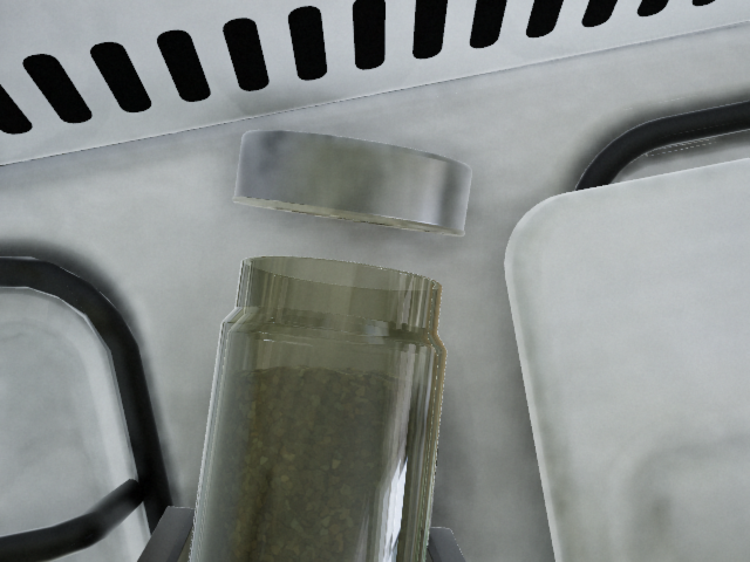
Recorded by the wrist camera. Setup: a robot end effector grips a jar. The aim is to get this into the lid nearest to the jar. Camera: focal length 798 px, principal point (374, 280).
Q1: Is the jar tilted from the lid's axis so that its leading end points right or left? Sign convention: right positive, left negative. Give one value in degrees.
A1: -1
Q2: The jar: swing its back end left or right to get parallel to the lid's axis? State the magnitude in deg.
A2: left, 1°
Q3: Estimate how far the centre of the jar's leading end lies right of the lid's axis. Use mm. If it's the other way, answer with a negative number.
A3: +0.4
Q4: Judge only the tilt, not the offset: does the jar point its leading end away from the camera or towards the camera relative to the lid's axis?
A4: away
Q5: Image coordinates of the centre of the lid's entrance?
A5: (348, 218)
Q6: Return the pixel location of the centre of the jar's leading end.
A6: (342, 273)
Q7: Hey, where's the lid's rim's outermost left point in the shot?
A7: (242, 203)
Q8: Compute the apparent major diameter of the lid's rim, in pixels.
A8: 210 px
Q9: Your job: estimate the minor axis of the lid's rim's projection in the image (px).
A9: 4 px
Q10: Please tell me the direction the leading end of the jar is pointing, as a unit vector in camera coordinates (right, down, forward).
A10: [0.11, -0.99, 0.12]
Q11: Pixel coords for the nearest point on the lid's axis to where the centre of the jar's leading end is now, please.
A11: (340, 274)
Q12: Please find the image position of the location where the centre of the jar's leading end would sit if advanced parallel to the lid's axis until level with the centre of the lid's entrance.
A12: (350, 218)
